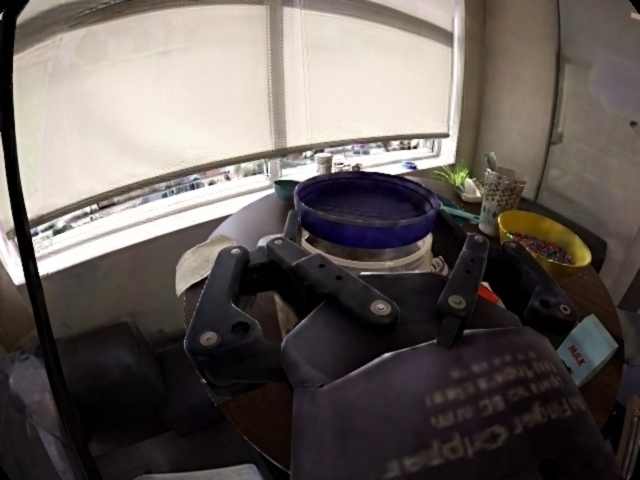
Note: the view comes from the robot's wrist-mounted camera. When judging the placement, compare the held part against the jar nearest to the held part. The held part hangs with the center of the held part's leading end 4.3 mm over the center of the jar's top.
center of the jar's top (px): [364, 223]
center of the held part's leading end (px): [365, 213]
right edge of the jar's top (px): [432, 229]
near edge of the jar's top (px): [360, 264]
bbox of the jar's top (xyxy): [294, 197, 432, 264]
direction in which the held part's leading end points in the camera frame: [0.01, 0.86, 0.50]
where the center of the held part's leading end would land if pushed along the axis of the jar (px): [364, 219]

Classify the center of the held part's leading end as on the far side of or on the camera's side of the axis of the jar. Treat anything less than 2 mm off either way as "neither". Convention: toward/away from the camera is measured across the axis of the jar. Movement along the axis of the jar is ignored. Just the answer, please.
far side

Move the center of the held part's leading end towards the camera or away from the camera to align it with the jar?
towards

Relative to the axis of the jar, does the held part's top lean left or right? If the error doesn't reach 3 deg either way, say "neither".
neither

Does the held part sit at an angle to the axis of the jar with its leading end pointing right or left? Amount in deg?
0 deg

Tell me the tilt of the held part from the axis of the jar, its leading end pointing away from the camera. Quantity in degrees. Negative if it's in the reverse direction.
-1

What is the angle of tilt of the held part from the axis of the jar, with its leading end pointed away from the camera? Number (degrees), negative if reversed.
-1
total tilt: 1 deg
